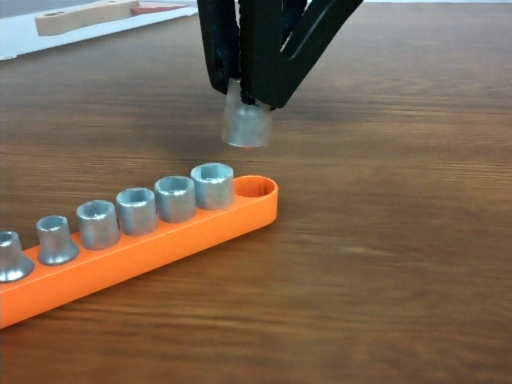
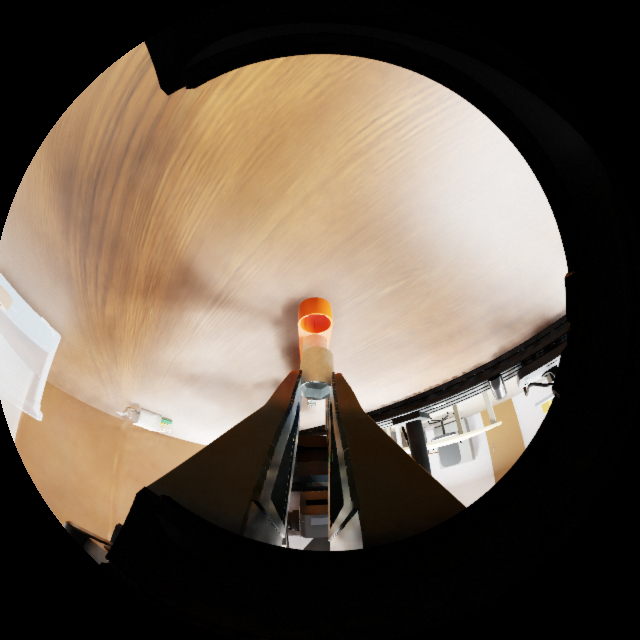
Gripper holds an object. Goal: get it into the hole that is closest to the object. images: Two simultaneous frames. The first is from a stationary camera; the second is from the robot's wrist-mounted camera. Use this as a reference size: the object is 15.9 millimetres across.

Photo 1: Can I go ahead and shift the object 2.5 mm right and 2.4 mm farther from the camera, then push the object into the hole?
No. Swing the object's back end 8.4° left and 11.3° closer to the camera, pivoting on its leading end. Then make that move, and push it straight in.
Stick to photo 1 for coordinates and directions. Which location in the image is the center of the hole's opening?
(252, 186)
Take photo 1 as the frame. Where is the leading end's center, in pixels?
(244, 142)
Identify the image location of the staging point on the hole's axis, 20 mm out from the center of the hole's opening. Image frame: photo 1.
(251, 134)
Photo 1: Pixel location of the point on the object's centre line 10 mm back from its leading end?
(248, 113)
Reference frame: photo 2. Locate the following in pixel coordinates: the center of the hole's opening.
(315, 324)
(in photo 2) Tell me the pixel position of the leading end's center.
(317, 357)
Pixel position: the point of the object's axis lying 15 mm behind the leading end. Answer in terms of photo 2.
(316, 381)
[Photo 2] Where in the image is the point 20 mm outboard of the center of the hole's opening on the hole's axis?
(316, 357)
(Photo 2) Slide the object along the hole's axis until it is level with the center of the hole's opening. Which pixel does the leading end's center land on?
(316, 328)
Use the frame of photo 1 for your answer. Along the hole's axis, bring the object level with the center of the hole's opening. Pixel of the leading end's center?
(245, 189)
